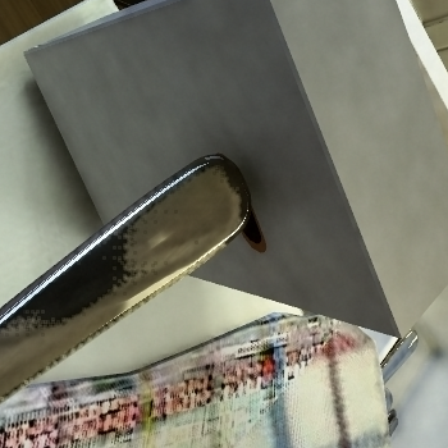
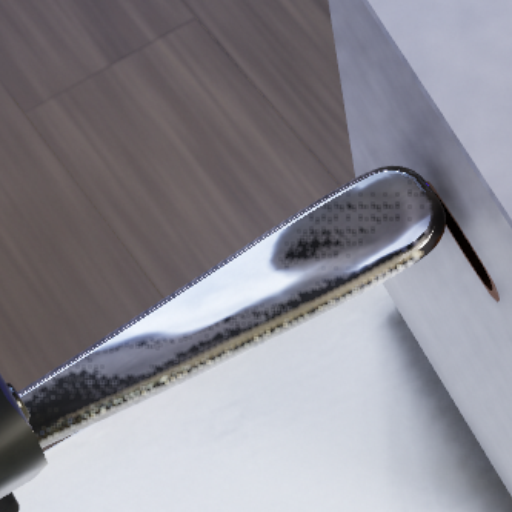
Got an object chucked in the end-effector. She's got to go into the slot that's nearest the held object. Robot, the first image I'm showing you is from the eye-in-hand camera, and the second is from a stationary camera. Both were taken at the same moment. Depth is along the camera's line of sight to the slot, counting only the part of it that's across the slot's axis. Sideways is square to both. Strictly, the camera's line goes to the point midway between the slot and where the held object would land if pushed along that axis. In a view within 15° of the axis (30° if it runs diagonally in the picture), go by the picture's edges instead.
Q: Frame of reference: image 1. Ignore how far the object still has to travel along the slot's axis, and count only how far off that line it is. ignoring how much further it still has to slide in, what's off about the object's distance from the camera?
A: it's too close
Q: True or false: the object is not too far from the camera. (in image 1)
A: True
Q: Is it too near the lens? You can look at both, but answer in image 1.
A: Yes
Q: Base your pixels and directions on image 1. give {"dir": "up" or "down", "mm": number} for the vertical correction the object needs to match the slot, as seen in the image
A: {"dir": "down", "mm": 3.7}
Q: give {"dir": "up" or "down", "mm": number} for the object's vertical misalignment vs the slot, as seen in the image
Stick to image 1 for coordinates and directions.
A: {"dir": "up", "mm": 3.7}
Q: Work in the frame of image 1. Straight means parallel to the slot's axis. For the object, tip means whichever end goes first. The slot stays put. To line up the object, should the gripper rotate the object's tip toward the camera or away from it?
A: Rotate the tip 5° away from the camera.
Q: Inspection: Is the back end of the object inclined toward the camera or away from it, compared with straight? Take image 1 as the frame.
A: The back end is inclined 5° away from the camera.
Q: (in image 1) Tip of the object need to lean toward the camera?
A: No
